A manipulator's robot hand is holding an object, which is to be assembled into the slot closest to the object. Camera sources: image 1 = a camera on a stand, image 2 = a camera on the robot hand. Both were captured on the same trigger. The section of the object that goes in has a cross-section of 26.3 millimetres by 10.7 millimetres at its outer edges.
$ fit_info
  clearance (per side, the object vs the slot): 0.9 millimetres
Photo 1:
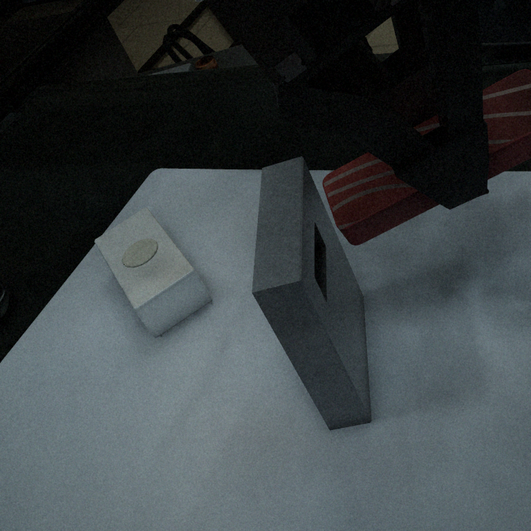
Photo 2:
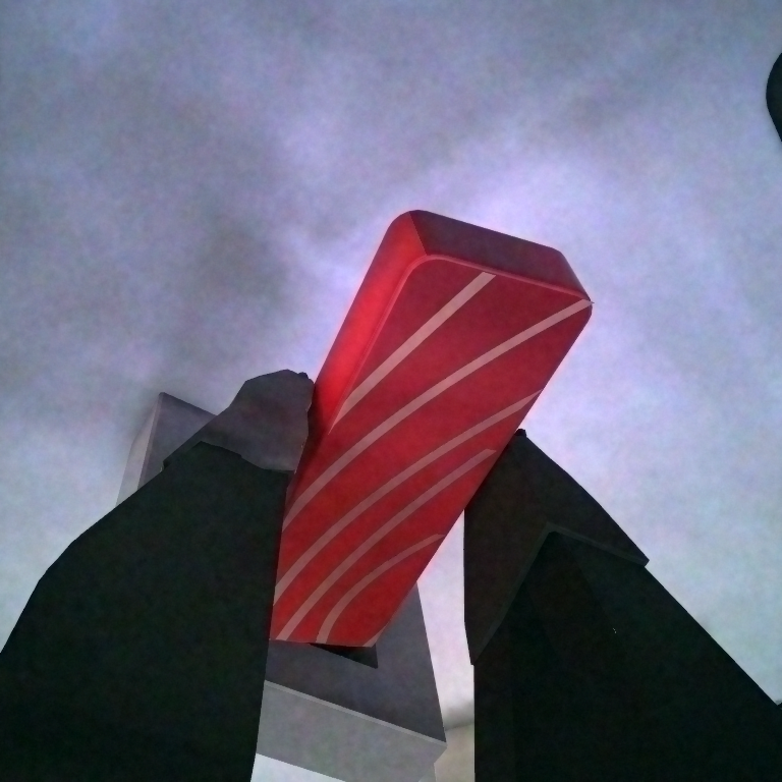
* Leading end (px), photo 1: (335, 213)
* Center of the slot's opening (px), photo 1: (320, 261)
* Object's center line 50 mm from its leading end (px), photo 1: (474, 140)
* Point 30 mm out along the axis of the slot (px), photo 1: (407, 239)
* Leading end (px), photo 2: (297, 617)
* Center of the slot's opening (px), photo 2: (310, 620)
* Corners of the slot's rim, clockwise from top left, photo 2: (243, 572), (372, 622), (378, 669), (240, 619)
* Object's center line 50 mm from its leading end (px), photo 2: (420, 399)
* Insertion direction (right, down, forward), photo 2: [-0.52, 0.77, 0.37]
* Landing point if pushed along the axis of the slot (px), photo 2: (271, 653)
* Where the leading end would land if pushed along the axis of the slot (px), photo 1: (308, 220)
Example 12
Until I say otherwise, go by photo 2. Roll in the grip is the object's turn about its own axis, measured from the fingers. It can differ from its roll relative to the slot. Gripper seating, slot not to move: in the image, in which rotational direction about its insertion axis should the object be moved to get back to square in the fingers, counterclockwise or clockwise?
Clockwise
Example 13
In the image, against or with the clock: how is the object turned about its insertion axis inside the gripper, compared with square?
against the clock
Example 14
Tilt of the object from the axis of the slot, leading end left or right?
Right
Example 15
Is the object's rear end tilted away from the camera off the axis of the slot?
No
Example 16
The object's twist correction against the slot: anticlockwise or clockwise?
The twist correction is clockwise.
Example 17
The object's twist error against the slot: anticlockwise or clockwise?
The twist error is anticlockwise.
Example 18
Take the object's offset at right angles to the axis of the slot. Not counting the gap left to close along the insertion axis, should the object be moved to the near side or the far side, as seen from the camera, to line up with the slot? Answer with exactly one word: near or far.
far
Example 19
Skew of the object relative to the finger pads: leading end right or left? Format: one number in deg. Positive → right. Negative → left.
1
